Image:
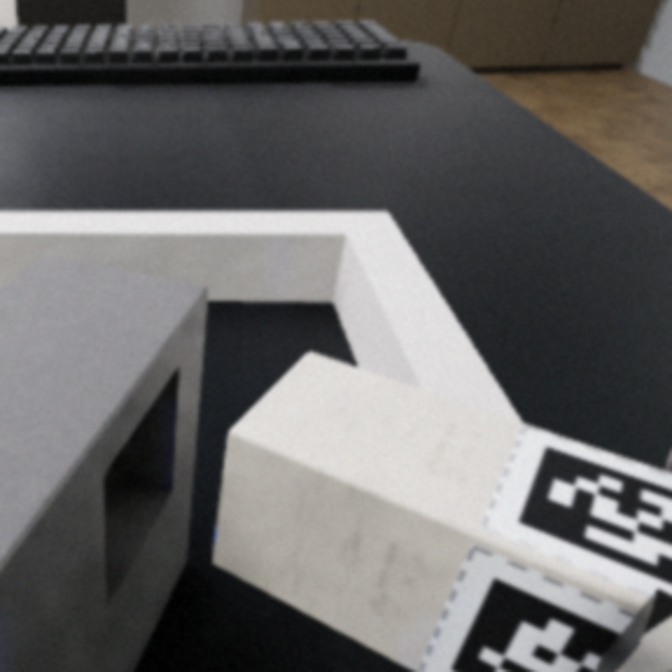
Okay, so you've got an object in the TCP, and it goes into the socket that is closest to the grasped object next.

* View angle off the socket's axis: 74°
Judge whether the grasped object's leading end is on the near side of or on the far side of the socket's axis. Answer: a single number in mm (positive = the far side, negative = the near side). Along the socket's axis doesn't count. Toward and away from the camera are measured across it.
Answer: 8.8
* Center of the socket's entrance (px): (143, 484)
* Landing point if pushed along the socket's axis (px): (172, 430)
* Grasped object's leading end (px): (259, 455)
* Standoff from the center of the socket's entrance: 16.5 mm
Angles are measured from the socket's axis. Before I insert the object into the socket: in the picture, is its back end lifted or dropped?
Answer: Dropped
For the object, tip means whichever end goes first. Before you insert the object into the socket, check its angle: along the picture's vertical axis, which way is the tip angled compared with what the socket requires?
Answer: Up
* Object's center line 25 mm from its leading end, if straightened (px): (407, 496)
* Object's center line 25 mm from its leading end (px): (400, 516)
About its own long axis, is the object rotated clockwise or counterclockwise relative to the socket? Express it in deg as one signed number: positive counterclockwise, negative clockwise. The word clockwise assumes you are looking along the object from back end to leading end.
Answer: -2
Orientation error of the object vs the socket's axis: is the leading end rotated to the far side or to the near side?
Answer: Far side
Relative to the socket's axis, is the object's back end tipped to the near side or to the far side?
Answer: Near side
